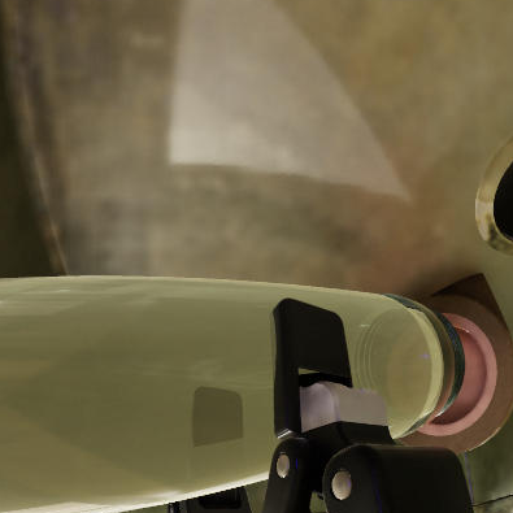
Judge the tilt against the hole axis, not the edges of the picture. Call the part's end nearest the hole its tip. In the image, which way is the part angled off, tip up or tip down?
Tip up
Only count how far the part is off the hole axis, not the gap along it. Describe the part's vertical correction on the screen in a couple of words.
Move it down
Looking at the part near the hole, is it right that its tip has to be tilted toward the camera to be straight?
No
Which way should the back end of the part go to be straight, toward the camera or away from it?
Toward the camera, by 5°.
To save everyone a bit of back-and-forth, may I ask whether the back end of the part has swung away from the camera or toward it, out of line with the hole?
Away
